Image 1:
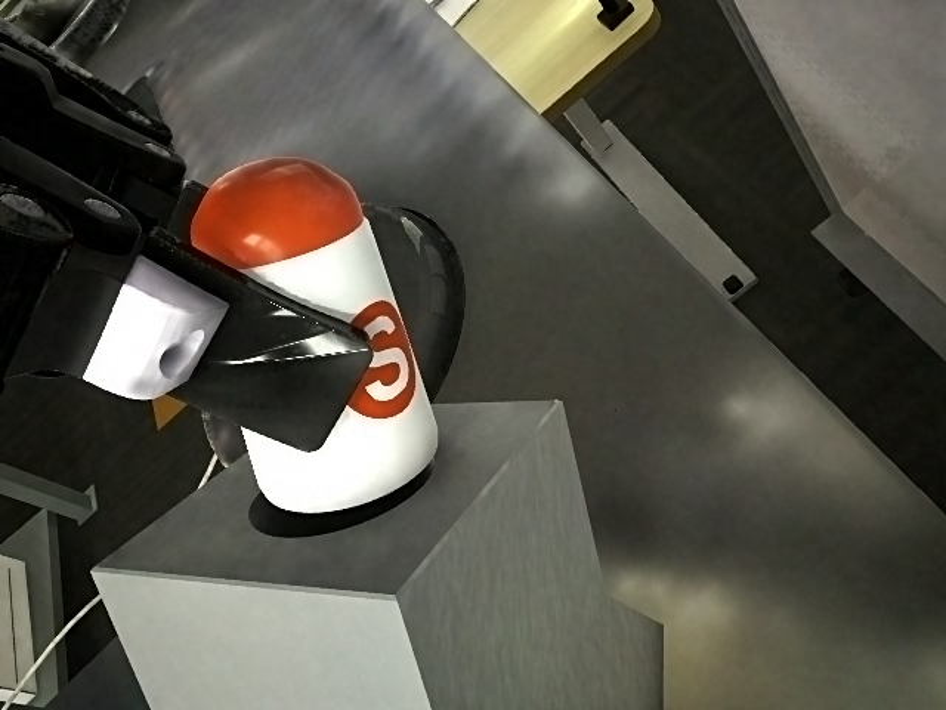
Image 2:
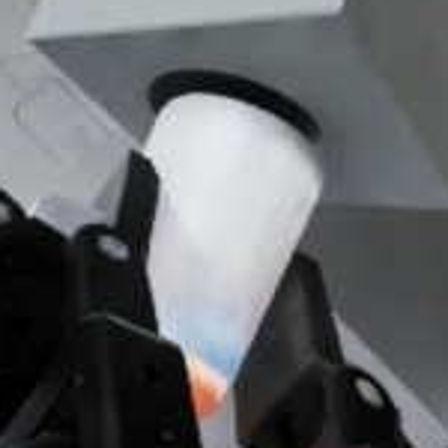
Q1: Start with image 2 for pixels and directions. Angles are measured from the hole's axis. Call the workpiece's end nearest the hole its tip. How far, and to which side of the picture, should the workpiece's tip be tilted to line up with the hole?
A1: 5° to the left
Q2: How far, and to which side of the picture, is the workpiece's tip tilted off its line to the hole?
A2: 5° to the right
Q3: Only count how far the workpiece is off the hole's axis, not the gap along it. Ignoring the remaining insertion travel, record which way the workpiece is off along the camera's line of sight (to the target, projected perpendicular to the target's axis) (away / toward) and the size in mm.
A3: Away, 3.7 mm
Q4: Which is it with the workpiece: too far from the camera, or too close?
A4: Too far from the camera, 3.7 mm.
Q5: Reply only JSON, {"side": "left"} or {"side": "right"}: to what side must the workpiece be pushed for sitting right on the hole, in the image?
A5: {"side": "left"}
